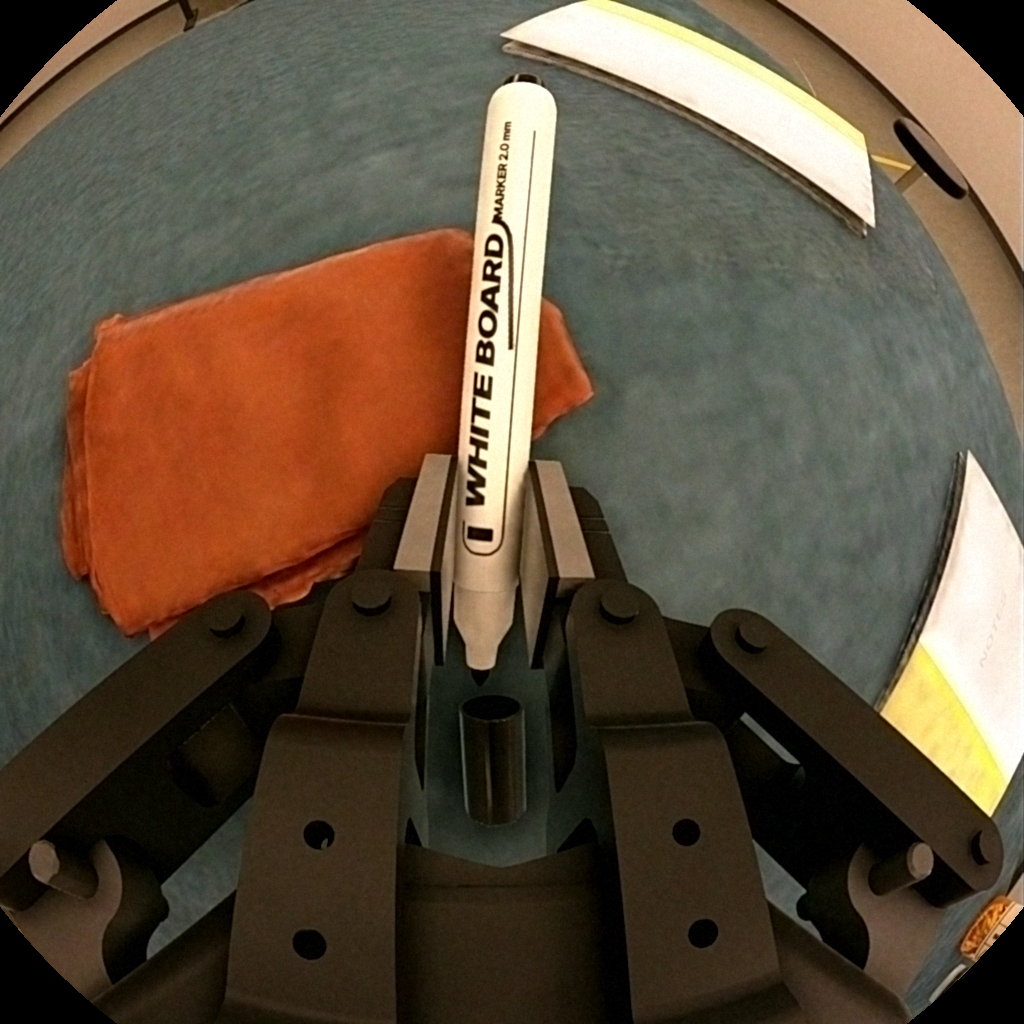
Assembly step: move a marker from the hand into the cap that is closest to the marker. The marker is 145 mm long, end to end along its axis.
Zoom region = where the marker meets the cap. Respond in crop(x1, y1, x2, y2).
crop(330, 500, 550, 720)
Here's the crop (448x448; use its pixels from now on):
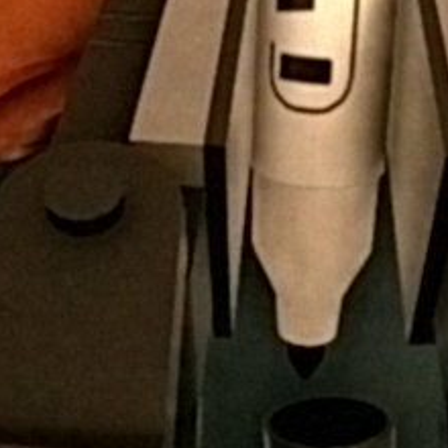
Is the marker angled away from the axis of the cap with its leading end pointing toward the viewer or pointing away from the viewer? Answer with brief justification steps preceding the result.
If it were straight, the marker would be seen about 67° from end-on
It's seen about 57° from end-on
Its back end leans 67 - 57 = 10° toward the viewer, so its leading end points away from the viewer
=> Away
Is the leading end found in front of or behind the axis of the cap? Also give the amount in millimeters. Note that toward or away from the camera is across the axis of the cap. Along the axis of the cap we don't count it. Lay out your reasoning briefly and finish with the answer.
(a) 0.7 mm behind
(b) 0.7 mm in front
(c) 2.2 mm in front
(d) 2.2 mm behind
Leading end at [304, 374], cap at [328, 421]
Gap along the axis ≈ 5.1 mm
Pushed straight in, it lands at [306, 413]
Its miss has a component of 8.1 px away from the viewer
Scale that way ≈ 3.6 px/mm
Offset = 8.1 / 3.6 = 2.2 mm
=> d
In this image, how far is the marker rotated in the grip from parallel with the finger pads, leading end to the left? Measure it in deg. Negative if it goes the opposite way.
1
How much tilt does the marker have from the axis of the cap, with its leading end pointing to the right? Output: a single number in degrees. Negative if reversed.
-4
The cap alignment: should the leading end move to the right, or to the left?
Right
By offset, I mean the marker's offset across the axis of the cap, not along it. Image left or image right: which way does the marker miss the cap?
Image left
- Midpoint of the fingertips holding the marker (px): [326, 30]
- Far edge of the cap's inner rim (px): [327, 398]
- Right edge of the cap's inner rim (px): [385, 418]
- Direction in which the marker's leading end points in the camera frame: [-0.07, 0.98, 0.19]
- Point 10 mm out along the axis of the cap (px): [325, 341]
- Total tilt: 11 degrees
